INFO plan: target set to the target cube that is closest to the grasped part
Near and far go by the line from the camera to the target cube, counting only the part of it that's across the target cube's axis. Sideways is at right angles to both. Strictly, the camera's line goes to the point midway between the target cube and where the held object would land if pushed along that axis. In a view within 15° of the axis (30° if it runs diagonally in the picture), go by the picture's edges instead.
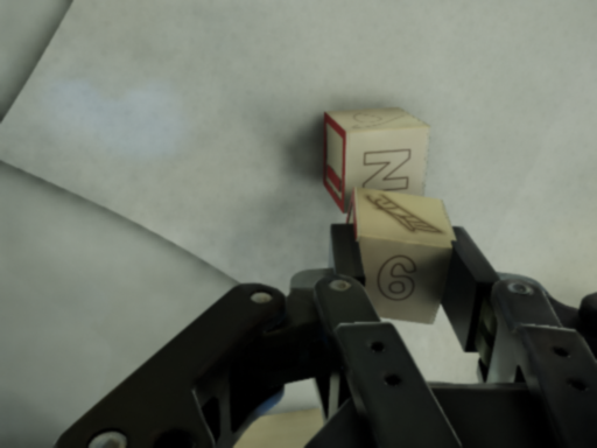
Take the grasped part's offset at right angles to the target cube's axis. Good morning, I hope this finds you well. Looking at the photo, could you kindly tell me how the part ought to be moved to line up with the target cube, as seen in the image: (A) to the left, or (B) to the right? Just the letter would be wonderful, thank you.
B
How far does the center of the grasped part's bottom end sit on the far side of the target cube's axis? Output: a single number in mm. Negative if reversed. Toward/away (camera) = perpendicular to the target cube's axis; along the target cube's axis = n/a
13.3
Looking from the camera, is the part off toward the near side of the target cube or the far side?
Far side
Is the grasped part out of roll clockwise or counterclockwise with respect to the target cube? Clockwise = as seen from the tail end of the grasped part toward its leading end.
Clockwise
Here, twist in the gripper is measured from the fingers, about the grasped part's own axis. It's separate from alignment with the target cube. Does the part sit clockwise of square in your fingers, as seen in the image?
Yes
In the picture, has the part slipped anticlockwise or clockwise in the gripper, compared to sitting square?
clockwise
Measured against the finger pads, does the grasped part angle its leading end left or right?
Right
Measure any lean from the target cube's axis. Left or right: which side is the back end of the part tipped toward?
Left
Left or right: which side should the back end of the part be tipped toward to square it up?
Right
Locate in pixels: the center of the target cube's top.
[386, 171]
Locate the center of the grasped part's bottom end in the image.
[387, 229]
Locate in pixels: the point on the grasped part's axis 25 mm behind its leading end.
[395, 273]
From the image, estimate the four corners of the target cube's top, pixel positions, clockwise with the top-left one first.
[345, 131], [431, 125], [423, 207], [343, 214]
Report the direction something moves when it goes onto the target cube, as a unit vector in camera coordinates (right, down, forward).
[-0.20, -0.42, 0.89]
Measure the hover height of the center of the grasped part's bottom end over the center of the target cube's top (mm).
7.5 mm
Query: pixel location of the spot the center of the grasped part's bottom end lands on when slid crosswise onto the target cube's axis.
[394, 178]
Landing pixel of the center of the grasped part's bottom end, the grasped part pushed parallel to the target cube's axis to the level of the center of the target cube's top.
[380, 220]
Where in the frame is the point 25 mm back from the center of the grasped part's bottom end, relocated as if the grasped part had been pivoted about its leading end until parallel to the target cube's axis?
[416, 264]
